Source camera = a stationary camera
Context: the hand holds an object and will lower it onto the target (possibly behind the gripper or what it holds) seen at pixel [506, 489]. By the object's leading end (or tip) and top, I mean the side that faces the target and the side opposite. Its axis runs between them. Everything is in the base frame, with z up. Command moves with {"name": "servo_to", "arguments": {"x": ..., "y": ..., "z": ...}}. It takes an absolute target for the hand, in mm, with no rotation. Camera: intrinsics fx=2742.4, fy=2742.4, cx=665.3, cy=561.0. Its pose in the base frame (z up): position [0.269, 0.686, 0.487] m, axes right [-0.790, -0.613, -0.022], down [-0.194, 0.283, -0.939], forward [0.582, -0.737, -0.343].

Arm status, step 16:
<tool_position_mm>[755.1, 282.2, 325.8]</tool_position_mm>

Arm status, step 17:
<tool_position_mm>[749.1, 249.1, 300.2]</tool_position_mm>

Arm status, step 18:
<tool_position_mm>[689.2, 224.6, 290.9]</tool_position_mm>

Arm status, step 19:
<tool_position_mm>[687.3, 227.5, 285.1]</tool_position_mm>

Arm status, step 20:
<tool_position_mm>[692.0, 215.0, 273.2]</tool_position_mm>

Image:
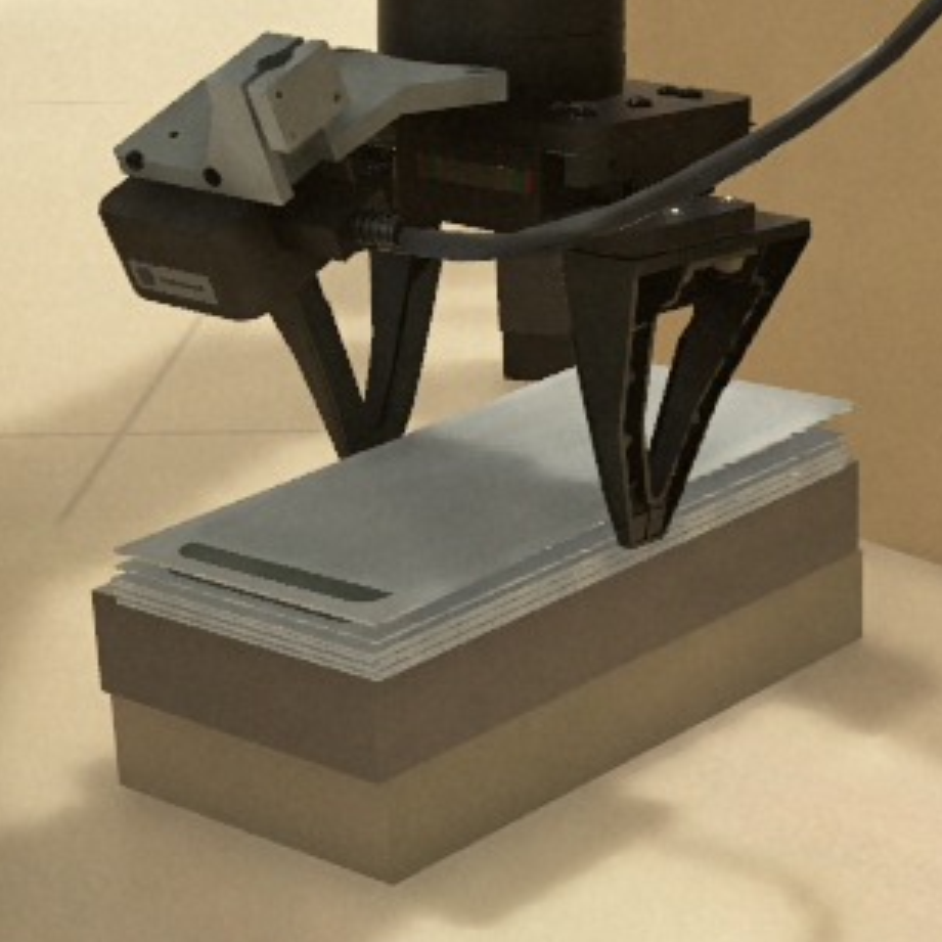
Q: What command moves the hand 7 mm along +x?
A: {"name": "servo_to", "arguments": {"x": 699.0, "y": 215.0, "z": 273.2}}
